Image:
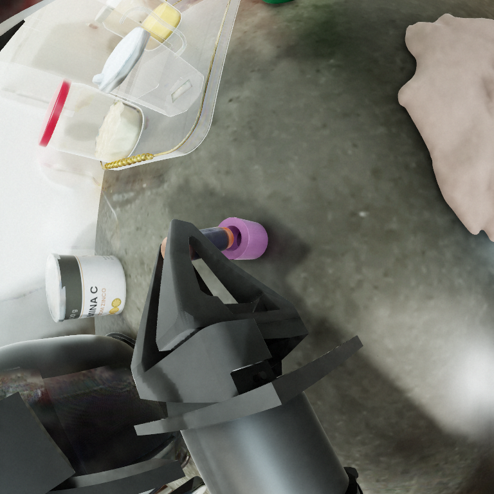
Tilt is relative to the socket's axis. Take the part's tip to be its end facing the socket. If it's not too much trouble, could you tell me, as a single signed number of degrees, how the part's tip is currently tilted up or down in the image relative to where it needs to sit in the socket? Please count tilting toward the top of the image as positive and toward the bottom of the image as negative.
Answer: +10°
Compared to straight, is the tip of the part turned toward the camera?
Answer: No
